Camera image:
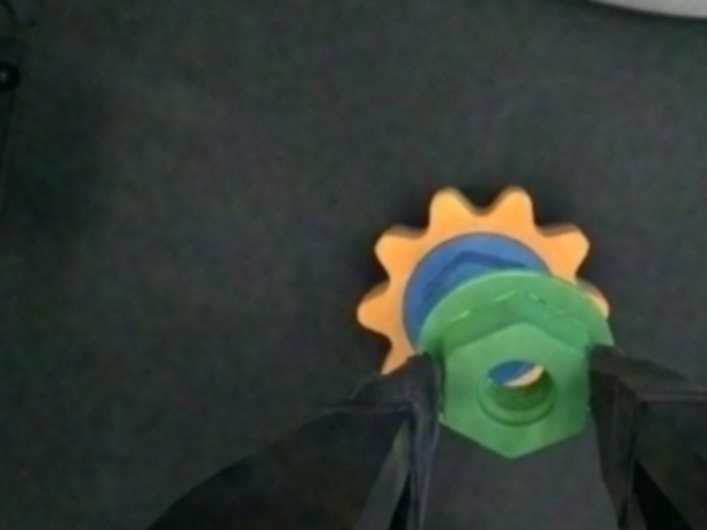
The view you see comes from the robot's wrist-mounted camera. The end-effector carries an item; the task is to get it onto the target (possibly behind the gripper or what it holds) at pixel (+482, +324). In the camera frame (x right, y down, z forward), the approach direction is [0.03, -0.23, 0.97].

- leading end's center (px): [514, 354]
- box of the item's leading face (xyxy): [417, 267, 612, 432]
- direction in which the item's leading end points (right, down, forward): [0.03, -0.49, 0.87]
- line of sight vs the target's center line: 15°

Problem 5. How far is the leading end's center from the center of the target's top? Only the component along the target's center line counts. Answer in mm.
Can't tell exactly from nearly end-on: roughly 21 to 40 mm. A side view would help.
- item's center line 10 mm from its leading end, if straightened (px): [516, 371]
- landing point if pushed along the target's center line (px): [509, 320]

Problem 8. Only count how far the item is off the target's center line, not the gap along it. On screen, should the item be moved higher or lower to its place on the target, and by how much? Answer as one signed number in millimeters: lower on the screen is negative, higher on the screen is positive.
-0.8 mm

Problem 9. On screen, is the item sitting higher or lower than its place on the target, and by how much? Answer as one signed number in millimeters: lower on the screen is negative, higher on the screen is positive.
+0.8 mm

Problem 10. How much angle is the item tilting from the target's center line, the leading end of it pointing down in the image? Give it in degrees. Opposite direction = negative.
-16

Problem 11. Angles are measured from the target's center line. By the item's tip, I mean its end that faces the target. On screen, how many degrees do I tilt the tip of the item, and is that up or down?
16°, down
